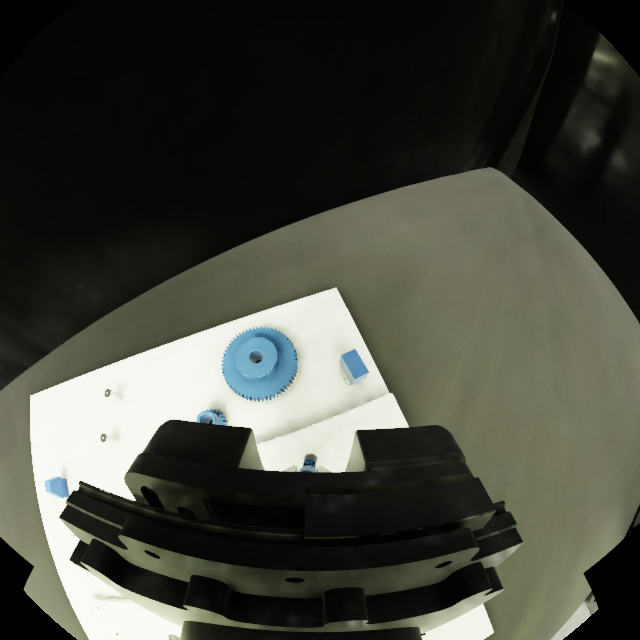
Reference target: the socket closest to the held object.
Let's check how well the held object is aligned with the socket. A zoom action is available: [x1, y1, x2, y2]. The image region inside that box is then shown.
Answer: [260, 410, 360, 510]
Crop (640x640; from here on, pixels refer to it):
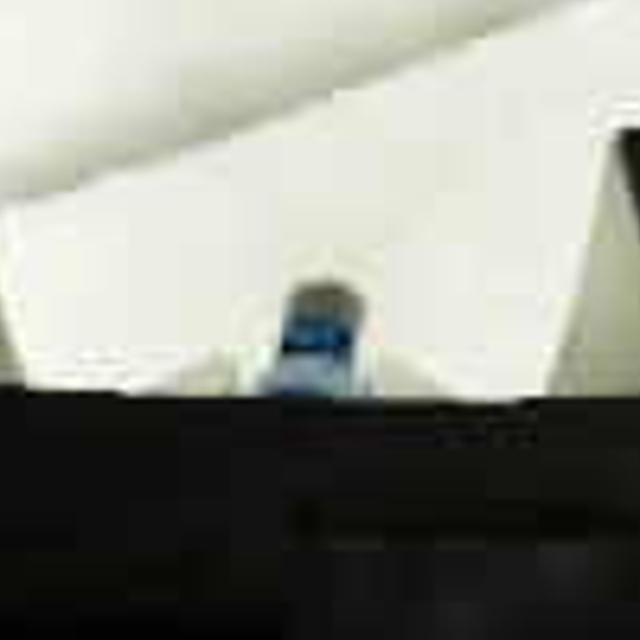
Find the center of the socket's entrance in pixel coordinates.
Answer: (323, 314)
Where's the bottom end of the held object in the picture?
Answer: (317, 347)
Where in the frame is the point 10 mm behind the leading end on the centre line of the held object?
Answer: (312, 380)
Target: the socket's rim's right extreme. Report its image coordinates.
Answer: (365, 315)
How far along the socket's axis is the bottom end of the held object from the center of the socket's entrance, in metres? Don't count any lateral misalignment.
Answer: Hard to tell from nearly end-on: probably 0.0000 to 0.0170 m. A side view would settle it.
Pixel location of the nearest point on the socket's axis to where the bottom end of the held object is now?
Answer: (322, 314)
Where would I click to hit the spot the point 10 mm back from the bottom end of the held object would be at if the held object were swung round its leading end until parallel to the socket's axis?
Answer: (315, 348)
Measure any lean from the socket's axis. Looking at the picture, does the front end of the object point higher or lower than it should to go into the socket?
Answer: higher
